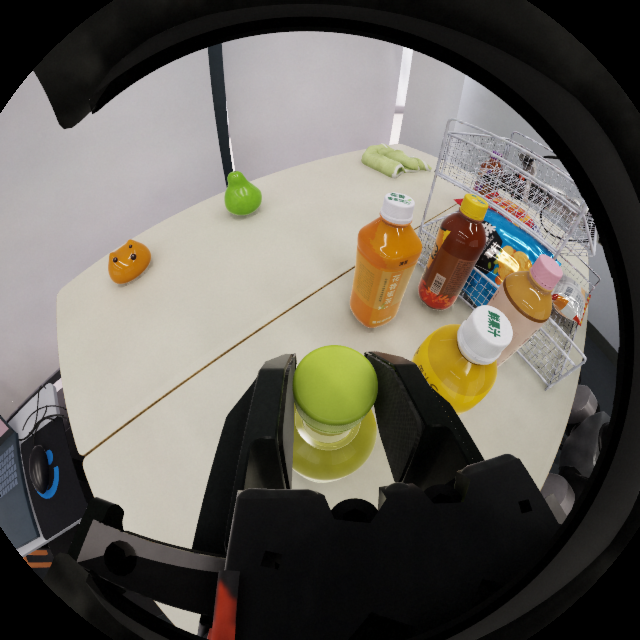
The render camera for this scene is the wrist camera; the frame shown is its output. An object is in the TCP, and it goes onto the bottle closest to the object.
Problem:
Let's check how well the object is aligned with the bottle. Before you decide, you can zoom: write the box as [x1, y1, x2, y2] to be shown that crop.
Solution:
[270, 340, 380, 450]
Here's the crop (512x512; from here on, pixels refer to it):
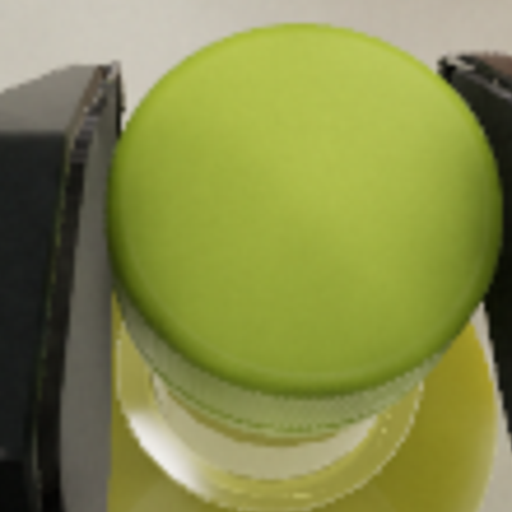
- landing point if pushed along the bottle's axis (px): [284, 296]
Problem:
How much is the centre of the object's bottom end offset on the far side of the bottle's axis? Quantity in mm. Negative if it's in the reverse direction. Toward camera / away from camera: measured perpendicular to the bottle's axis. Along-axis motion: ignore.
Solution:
2
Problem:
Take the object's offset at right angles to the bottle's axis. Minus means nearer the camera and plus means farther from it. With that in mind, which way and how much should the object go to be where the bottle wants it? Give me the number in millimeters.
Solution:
-2 mm
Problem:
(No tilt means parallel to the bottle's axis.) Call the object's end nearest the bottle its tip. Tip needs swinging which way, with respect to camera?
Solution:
Toward the camera.
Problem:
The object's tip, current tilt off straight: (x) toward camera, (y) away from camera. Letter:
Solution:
y
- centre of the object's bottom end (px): [289, 266]
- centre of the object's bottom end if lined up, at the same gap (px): [283, 288]
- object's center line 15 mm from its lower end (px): [304, 209]
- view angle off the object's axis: 17 degrees
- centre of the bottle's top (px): [278, 317]
